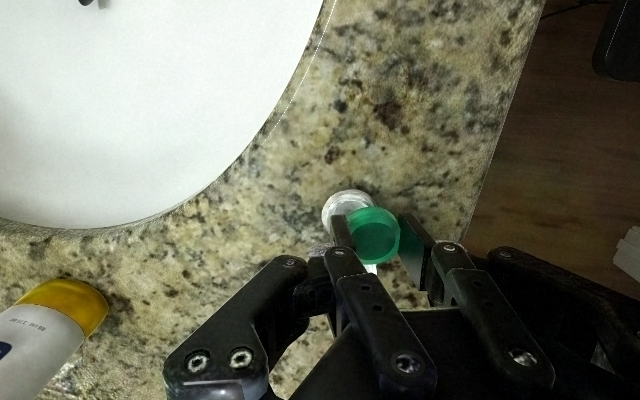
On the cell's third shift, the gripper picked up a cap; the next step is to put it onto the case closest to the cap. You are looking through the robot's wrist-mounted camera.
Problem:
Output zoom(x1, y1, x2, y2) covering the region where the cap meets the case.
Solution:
zoom(300, 150, 460, 310)
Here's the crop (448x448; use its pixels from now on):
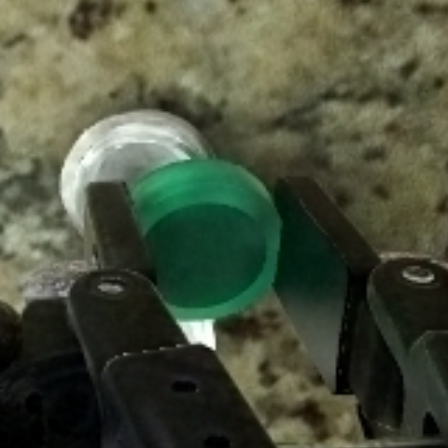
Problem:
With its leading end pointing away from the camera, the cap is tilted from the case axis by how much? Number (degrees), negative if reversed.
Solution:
-8
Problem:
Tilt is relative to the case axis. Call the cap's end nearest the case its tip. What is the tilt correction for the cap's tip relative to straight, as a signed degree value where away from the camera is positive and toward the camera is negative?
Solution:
+8°
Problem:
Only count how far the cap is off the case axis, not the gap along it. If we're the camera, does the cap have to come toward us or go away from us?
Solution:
toward us
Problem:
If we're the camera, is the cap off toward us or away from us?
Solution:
away from us
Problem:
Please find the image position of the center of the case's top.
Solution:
(143, 199)
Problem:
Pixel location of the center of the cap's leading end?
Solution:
(192, 227)
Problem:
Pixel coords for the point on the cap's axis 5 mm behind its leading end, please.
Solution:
(197, 243)
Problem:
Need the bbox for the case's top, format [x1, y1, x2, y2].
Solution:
[73, 135, 213, 260]
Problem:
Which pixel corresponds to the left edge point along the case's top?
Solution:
(74, 211)
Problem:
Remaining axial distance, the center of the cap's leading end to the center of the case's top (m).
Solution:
0.0075 m
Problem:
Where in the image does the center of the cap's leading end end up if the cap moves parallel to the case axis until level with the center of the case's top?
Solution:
(188, 209)
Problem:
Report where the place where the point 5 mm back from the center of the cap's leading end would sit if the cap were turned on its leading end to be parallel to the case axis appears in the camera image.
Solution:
(195, 240)
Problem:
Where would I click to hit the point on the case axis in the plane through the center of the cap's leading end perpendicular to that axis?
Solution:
(145, 217)
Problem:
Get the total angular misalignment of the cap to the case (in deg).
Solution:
9 deg
